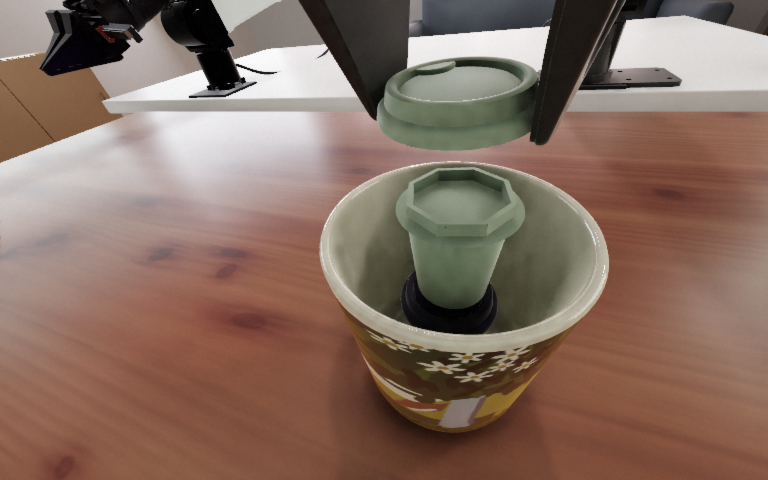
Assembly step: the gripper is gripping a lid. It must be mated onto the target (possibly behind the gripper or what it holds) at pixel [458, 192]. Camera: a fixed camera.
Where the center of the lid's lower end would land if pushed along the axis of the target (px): [450, 192]
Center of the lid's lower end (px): [455, 111]

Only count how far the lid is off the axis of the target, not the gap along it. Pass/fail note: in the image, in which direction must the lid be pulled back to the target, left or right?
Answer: Right

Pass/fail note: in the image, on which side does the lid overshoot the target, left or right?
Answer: Left
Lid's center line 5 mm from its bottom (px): [457, 88]

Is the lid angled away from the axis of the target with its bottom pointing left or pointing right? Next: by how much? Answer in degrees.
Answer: 0 deg

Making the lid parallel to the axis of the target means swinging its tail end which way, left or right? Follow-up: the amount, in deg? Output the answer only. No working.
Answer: 0 deg
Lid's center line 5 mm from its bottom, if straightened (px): [457, 87]
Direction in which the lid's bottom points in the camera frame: [0.12, 0.70, 0.70]
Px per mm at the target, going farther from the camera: 2.0
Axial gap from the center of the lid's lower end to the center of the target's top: 21.5 mm

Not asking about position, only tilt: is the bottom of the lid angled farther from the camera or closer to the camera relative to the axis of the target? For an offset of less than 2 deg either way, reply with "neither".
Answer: Farther
